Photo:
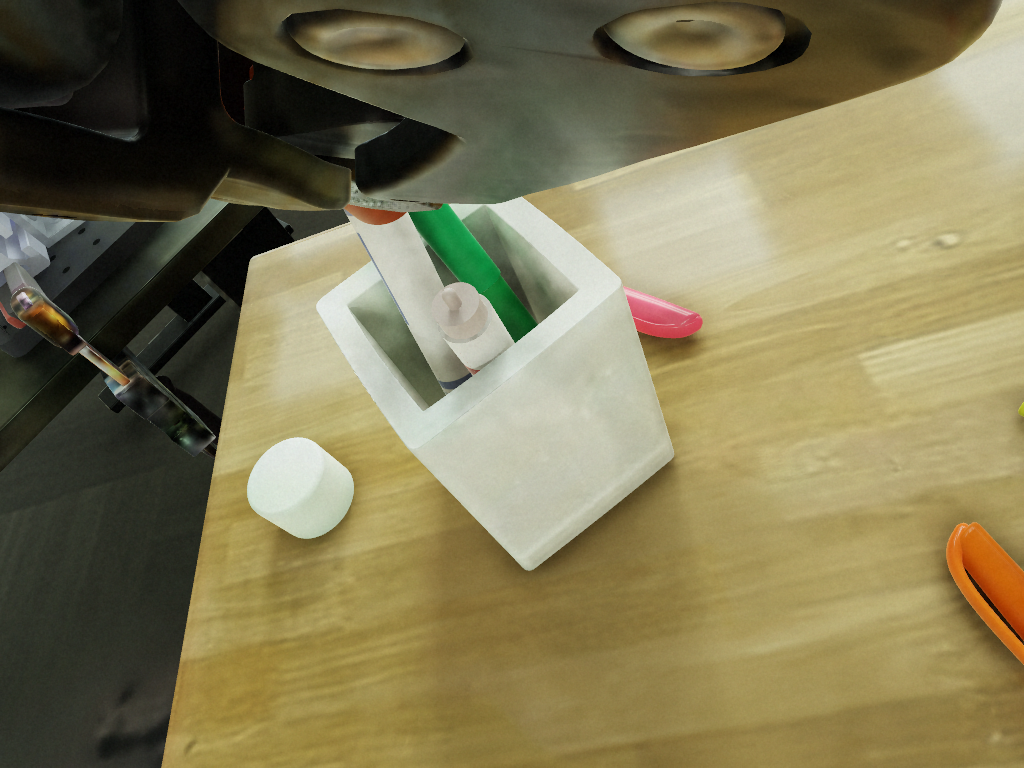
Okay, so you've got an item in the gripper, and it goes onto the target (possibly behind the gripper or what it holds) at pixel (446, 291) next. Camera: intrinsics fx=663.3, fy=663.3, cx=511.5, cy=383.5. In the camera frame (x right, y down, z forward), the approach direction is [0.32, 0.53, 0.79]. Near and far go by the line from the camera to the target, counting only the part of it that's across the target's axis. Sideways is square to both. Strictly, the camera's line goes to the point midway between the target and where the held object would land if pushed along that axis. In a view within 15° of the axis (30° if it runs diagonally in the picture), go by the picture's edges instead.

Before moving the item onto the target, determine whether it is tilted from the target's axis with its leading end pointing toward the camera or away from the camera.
away

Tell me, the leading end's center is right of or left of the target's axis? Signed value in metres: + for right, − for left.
0.0003

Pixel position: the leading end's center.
(382, 185)

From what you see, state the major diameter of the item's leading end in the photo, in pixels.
84 px

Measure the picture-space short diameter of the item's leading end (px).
73 px

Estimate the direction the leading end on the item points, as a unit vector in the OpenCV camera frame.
[0.25, 0.12, 0.96]

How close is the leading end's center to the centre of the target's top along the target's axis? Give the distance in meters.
0.0316 m

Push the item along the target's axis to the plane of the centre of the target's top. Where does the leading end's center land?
(448, 291)
